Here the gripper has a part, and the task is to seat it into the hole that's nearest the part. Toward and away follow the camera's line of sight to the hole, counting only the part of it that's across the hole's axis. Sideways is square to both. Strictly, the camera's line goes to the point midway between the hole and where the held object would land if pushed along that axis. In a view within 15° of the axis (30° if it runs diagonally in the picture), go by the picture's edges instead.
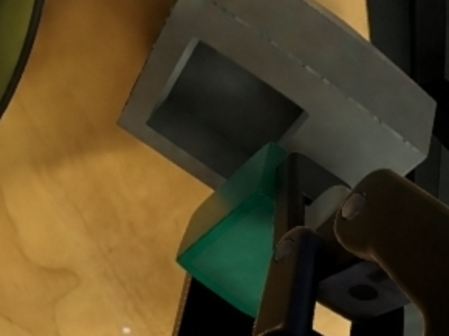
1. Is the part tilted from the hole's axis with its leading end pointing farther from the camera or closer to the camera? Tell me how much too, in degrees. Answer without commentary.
Farther, 18°

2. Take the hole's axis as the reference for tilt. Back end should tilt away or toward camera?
away

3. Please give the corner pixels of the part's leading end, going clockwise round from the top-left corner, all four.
(191, 211), (273, 136), (356, 212), (271, 276)

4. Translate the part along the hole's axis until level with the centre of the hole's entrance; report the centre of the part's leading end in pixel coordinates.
(279, 196)

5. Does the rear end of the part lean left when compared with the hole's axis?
No

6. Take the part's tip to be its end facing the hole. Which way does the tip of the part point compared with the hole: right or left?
Left

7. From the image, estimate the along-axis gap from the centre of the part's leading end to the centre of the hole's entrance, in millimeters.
6.6 mm

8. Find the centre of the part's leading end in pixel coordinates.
(272, 212)

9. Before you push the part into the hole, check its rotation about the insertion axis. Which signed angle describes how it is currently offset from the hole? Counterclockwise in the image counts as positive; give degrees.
-11°

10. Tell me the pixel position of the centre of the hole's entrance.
(221, 119)

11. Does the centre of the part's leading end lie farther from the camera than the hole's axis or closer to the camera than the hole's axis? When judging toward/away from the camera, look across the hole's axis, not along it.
Farther

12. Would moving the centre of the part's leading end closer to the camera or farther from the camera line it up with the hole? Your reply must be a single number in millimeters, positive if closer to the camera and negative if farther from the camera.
16.0
